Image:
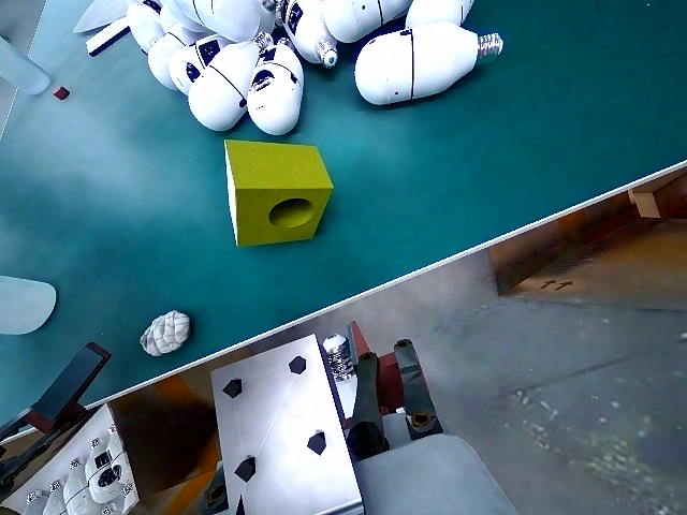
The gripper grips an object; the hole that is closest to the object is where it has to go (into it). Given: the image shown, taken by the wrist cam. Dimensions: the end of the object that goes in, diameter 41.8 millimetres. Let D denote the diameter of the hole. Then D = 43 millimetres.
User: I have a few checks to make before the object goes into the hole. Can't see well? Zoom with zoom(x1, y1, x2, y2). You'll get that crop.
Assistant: zoom(140, 130, 500, 490)
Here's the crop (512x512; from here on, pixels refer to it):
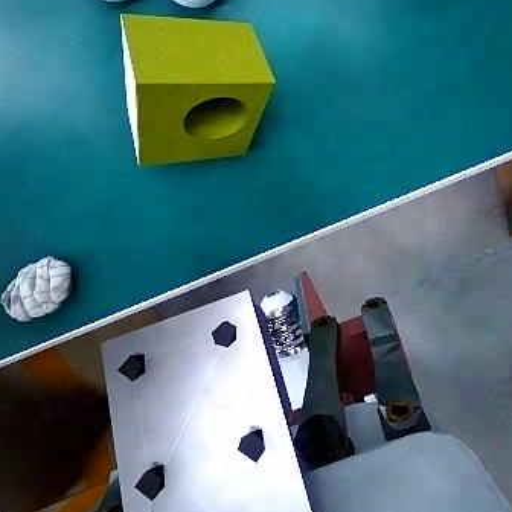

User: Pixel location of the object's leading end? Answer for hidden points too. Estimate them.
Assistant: (272, 293)

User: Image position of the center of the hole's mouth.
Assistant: (217, 119)

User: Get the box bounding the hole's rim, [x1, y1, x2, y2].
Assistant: [183, 97, 248, 139]

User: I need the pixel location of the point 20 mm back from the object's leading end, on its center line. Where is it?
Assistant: (285, 330)

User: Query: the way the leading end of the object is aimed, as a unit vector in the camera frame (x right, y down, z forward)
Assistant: [-0.33, -0.94, 0.01]

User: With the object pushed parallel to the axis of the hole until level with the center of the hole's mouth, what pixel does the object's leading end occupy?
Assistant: (216, 117)

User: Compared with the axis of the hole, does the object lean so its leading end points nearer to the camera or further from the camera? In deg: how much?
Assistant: 22° nearer

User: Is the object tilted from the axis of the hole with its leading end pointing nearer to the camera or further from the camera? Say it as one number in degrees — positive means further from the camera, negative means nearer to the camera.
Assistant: -22

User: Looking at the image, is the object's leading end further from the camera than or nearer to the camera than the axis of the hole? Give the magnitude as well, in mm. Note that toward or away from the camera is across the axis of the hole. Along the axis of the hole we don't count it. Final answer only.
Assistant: 2.3 mm nearer
